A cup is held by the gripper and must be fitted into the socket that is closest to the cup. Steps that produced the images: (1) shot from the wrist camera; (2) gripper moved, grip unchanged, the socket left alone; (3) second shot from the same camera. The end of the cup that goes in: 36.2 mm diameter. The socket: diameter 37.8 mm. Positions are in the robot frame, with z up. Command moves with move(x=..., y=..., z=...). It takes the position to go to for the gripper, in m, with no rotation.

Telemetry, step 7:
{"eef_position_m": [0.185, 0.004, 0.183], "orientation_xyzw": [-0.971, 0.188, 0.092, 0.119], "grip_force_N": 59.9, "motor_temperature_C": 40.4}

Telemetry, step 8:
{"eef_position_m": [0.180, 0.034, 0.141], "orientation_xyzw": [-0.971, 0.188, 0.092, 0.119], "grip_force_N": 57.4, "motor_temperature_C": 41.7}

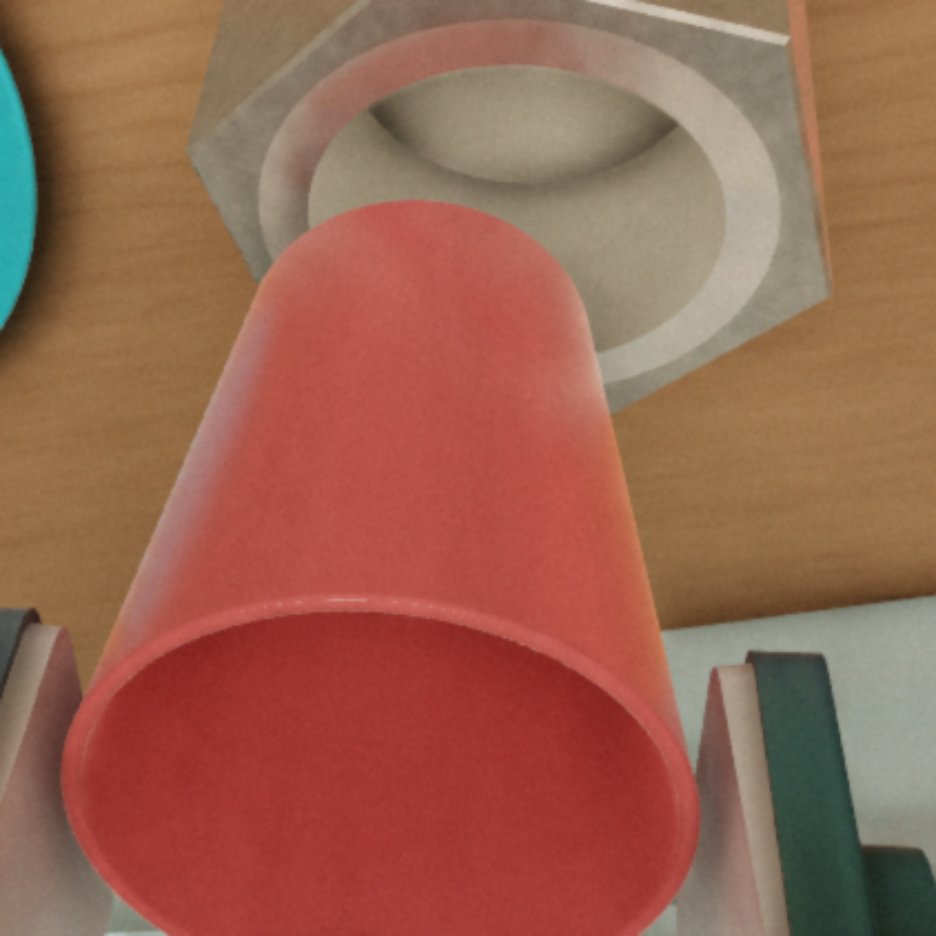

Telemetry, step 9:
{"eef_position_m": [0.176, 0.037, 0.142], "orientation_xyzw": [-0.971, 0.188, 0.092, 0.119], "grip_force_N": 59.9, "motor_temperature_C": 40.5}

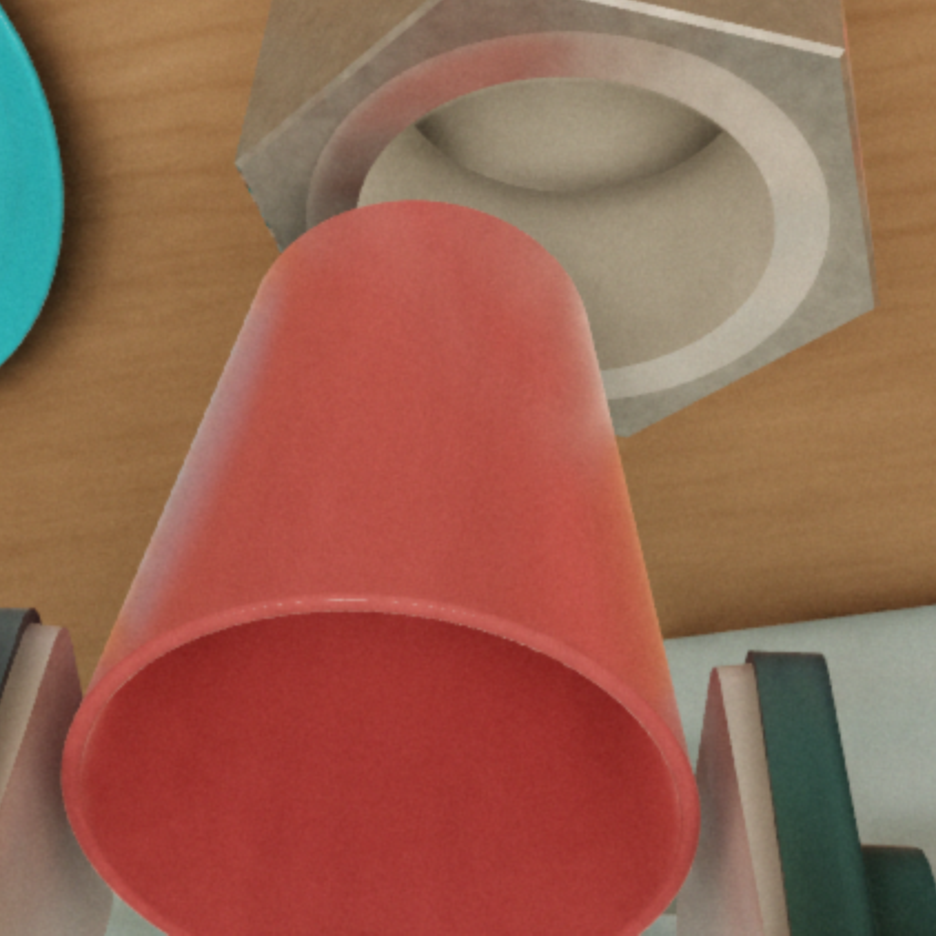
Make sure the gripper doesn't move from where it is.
move(x=0.176, y=0.037, z=0.142)

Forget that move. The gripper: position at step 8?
[0.180, 0.034, 0.141]
